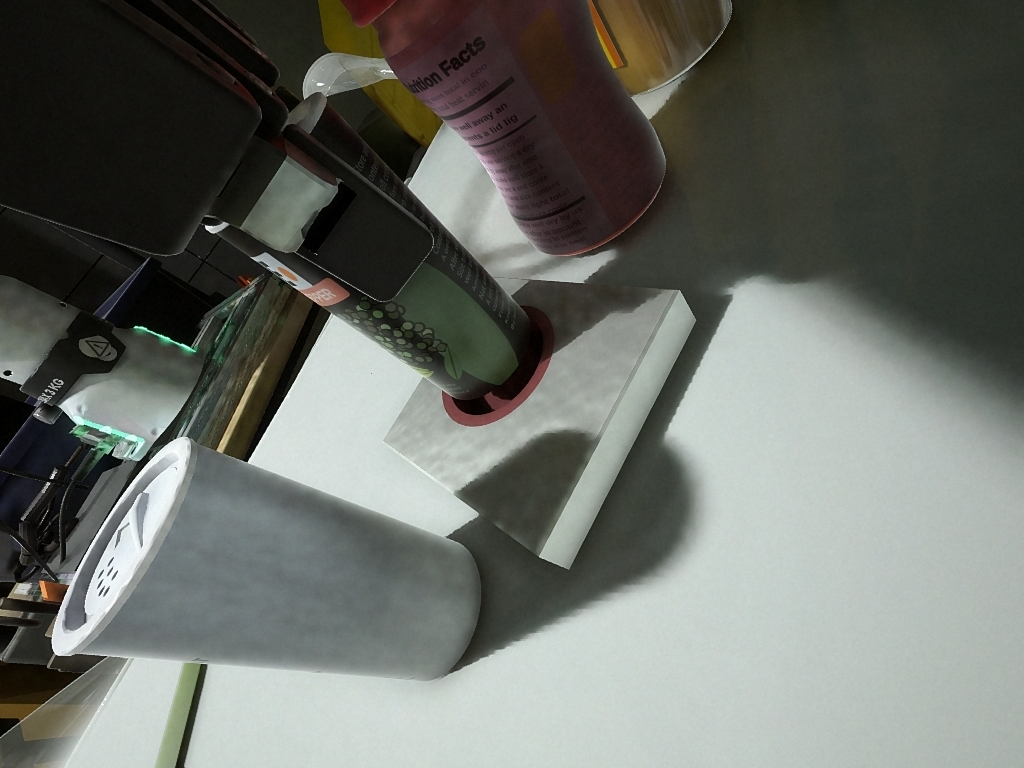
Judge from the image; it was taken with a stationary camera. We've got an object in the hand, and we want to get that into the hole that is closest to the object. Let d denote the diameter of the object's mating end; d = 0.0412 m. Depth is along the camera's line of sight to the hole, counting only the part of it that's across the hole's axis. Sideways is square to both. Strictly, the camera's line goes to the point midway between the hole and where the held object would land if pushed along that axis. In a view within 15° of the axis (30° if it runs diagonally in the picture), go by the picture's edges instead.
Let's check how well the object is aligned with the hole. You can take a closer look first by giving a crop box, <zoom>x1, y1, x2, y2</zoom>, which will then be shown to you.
<zoom>340, 240, 590, 490</zoom>
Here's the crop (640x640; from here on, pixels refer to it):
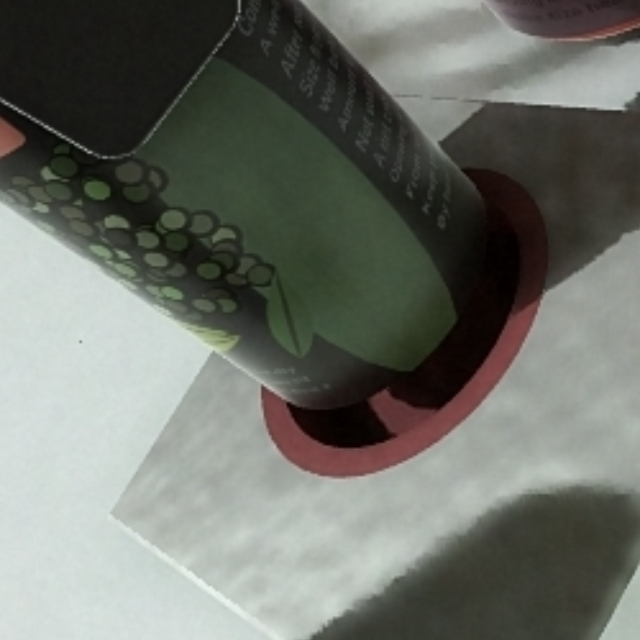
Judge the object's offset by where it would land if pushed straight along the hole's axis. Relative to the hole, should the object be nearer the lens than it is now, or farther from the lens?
Nearer
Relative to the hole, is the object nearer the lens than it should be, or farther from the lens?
Farther
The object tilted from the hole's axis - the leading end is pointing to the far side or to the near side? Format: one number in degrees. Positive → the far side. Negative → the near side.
2
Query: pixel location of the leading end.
x=368, y=282
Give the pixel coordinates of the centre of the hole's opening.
x=394, y=314
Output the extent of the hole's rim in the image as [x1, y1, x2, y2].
[282, 192, 519, 448]
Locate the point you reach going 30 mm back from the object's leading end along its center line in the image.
x=224, y=158
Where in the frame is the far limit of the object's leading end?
x=307, y=231
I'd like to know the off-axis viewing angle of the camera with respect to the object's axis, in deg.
53 deg
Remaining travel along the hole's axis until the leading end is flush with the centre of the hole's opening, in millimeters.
2.6 mm
